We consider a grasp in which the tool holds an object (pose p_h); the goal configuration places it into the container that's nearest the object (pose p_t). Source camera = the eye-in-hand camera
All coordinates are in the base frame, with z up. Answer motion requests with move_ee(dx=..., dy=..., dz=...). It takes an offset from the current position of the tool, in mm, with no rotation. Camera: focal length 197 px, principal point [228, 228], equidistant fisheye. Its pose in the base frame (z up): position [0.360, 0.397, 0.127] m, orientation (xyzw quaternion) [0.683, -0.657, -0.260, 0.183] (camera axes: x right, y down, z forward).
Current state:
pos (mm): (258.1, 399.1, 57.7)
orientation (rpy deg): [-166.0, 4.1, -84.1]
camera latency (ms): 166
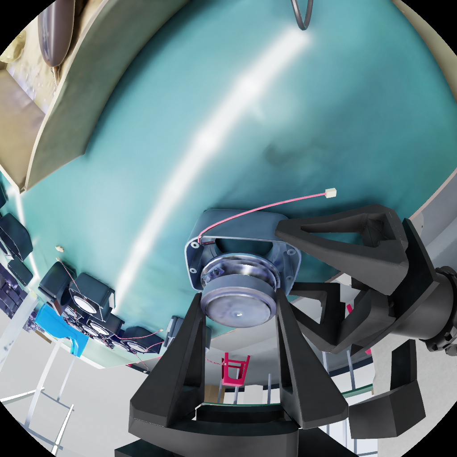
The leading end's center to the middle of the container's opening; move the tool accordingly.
move_ee(dx=-0.1, dy=0.1, dz=-8.7)
